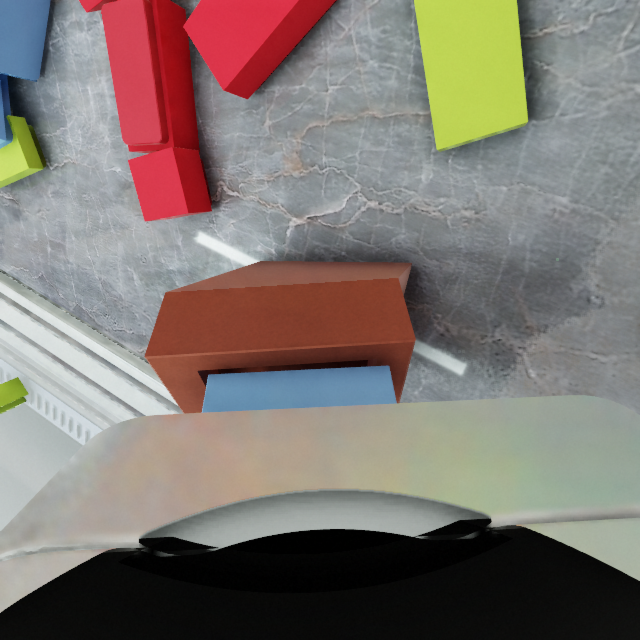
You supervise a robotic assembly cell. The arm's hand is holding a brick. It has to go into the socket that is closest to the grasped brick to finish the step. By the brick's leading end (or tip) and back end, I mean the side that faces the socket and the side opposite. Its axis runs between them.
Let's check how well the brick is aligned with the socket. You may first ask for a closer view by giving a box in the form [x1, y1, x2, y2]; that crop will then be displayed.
[120, 240, 460, 580]
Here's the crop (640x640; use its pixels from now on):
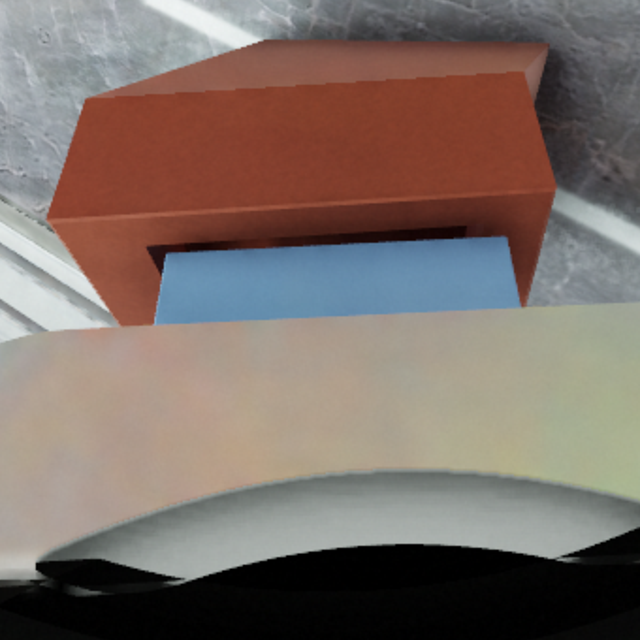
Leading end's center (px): (341, 285)
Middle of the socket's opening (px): (322, 279)
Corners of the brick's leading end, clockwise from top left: (165, 252), (507, 235), (488, 313), (200, 328)
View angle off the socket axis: 59 deg
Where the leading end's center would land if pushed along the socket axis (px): (341, 274)
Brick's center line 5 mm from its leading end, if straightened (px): (341, 307)
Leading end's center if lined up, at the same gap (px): (322, 290)
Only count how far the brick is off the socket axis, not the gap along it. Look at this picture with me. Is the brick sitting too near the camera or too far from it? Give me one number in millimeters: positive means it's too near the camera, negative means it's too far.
+1.9 mm
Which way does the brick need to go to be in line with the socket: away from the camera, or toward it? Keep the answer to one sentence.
It needs to go away from the camera.
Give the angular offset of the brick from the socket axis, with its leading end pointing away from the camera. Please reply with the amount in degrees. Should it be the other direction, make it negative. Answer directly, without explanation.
-1
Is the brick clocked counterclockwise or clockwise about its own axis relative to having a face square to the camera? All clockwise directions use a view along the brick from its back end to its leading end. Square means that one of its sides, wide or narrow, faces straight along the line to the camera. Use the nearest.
Counterclockwise
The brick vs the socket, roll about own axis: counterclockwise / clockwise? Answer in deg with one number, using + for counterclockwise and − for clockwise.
-1
